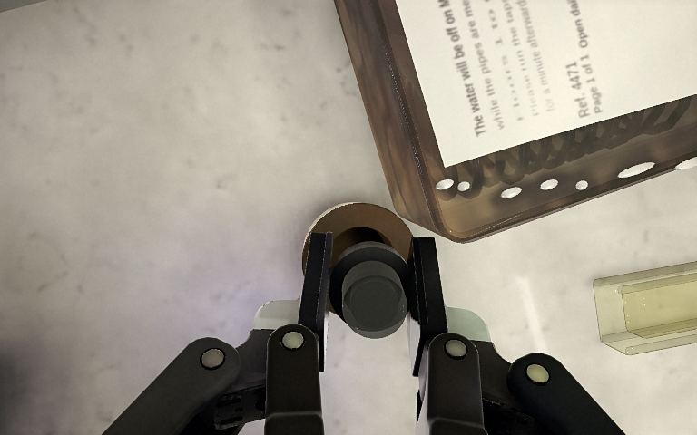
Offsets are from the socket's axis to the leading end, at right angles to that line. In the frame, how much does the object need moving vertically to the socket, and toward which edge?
2.9 mm, toward the top edge
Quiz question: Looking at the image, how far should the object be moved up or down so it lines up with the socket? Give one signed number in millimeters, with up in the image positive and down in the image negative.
+2.9 mm
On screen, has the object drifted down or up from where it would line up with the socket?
Down
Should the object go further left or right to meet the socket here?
left
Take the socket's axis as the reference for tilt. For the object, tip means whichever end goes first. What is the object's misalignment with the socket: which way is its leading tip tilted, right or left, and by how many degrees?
Right, 5 degrees
